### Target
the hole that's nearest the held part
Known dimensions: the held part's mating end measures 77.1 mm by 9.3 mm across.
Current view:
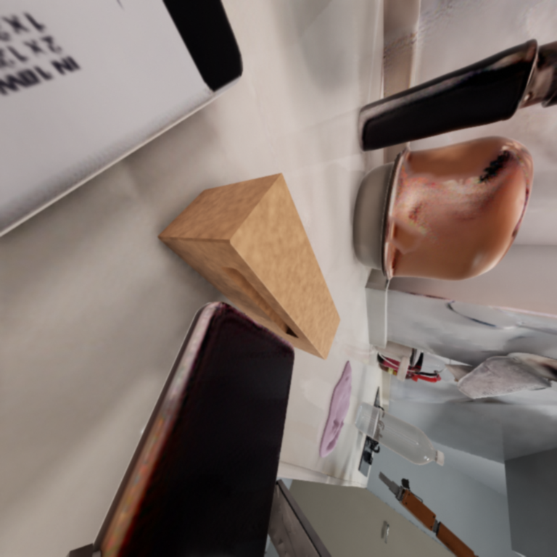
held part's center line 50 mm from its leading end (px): (231, 437)
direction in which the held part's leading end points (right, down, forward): [0.20, -0.85, 0.49]

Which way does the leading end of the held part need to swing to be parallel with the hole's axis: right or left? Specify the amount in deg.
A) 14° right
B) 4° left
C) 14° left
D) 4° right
A

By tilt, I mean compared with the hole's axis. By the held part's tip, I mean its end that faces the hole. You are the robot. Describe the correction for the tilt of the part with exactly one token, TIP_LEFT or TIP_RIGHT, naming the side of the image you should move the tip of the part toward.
TIP_RIGHT
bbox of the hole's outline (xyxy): [218, 265, 299, 338]

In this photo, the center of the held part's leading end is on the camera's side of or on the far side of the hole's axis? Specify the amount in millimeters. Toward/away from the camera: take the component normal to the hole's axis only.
Unclear from this view: probably between 8.0 mm to the camera's side and 2.0 mm to the far side. A closer look or another angle would help.
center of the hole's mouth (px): (268, 310)

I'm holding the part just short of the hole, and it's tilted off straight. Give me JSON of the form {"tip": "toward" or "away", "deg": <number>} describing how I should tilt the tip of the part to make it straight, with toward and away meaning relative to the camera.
{"tip": "toward", "deg": 6}

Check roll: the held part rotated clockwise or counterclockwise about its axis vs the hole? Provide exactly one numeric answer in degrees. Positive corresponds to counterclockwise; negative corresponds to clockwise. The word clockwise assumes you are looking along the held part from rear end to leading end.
6

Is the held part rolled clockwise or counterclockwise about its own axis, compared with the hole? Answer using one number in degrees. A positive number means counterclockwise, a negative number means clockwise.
6
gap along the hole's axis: 9.9 mm
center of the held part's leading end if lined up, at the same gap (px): (259, 325)
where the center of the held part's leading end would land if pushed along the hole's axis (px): (268, 310)
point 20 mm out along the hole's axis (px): (250, 342)
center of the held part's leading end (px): (260, 325)
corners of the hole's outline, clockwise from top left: (218, 265), (237, 268), (299, 338), (285, 333)
